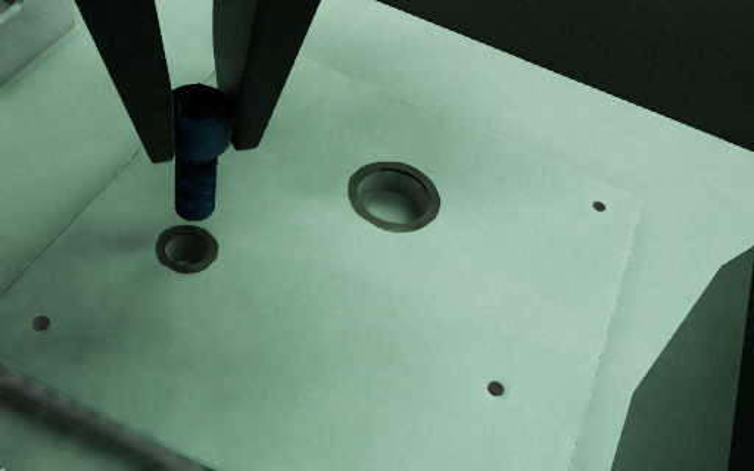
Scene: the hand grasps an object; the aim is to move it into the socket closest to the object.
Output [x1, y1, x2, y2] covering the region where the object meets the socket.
[90, 110, 290, 310]
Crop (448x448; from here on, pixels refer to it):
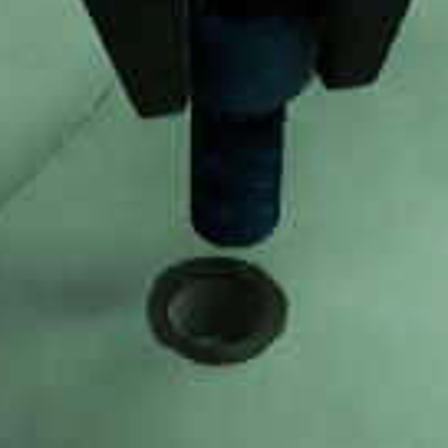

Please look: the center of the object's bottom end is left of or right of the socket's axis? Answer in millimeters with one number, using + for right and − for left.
1.5

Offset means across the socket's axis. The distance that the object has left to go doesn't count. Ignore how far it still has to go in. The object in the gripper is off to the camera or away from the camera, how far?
Away from the camera, 3.8 mm.
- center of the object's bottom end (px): (235, 219)
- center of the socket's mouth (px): (217, 308)
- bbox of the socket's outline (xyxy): [168, 272, 265, 346]
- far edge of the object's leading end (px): (235, 186)
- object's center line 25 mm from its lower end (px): (241, 16)
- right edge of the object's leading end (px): (280, 220)
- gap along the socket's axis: 8.3 mm
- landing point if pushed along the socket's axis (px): (234, 277)
